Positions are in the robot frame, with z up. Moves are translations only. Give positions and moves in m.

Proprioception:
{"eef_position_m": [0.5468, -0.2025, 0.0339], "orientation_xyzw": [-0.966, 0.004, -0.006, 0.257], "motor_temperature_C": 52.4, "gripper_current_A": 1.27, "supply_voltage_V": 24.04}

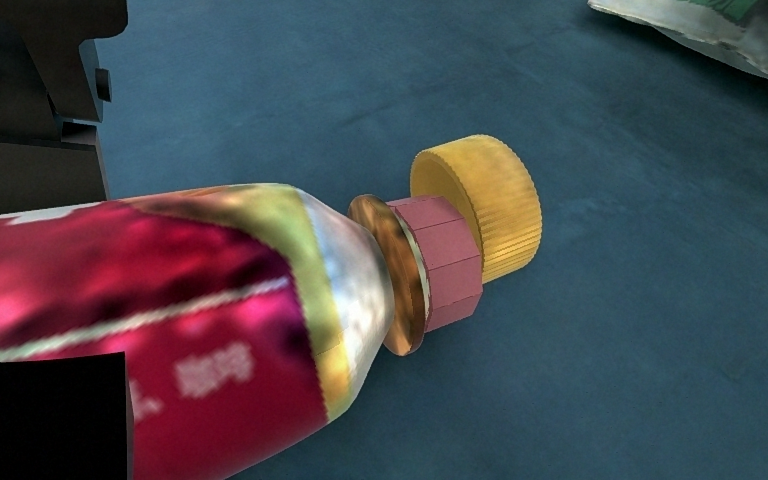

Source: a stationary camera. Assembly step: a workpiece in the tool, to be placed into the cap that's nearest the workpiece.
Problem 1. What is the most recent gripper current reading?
1.27 A
